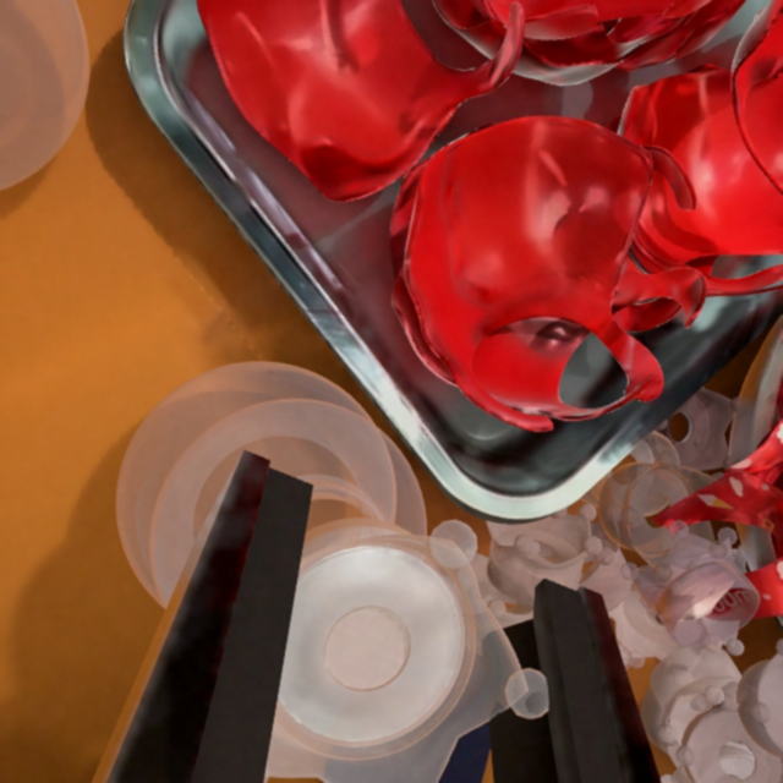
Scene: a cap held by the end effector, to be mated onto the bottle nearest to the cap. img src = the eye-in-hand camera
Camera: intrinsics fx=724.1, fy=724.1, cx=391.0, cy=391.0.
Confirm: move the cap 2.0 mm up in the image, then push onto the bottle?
Not yet. Tilt the cap's rear end 5.0 degrees right and 2.7 degrees up in the image, pivoting on its leading end. Then make that move, and guide it straight on.

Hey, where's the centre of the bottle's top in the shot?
[321, 569]

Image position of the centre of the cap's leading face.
[353, 617]

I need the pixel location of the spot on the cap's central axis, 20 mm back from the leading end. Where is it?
[374, 662]

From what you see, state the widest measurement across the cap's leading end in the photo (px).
207

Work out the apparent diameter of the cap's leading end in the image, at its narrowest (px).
190

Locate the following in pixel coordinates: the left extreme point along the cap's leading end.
[250, 624]

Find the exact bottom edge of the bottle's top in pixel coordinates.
[321, 650]

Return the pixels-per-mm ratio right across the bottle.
4.3

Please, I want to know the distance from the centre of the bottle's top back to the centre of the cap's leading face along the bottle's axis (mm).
28.6

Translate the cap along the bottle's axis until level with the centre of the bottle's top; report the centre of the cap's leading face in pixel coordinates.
[322, 578]

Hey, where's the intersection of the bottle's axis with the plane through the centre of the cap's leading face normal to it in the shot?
[352, 607]
